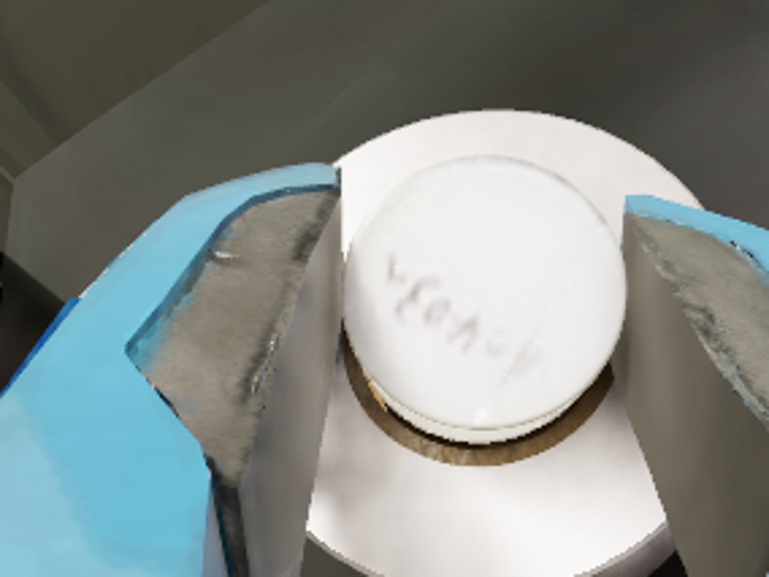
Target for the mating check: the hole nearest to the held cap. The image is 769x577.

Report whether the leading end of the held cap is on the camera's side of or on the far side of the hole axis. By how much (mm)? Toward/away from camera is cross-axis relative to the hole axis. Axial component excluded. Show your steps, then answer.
Leading end at (480, 316), hole at (481, 328)
Gap along the axis ≈ 4.9 mm
Pushed straight in, it lands at (482, 326)
Its miss has a component of 0.8 px away from the camera
Scale that way ≈ 5.57 px/mm
Offset = 0.8 / 5.57 = 0.1 mm
Answer: Far side, 0.1 mm

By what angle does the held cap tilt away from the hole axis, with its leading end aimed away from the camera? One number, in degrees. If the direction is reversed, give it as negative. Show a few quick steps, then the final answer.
If it were straight, the held cap would be seen about 21° from end-on
It's seen about 10° from end-on
Its rear end leans 21 - 10 = 11° towards the camera, so its leading end points away from the camera
Answer: 11
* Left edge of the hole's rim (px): (359, 356)
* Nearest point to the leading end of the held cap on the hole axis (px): (478, 317)
